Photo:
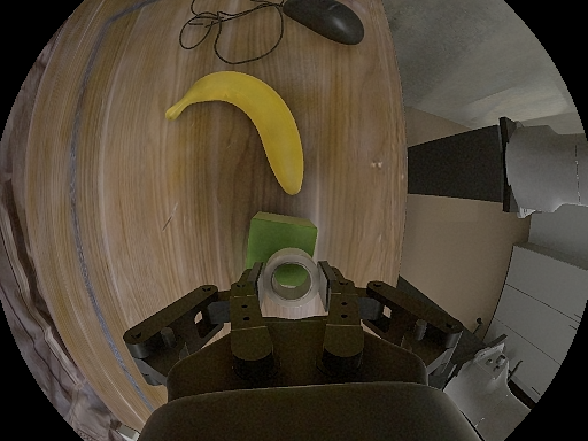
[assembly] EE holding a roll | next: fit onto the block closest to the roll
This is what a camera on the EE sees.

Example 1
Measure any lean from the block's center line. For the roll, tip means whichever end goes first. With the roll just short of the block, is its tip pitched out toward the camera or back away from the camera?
Back away from the camera

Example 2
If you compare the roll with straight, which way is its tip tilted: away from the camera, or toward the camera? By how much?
Away from the camera, 6 degrees

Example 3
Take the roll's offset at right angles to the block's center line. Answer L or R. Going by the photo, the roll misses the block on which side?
R

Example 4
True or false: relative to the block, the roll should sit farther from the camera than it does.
False
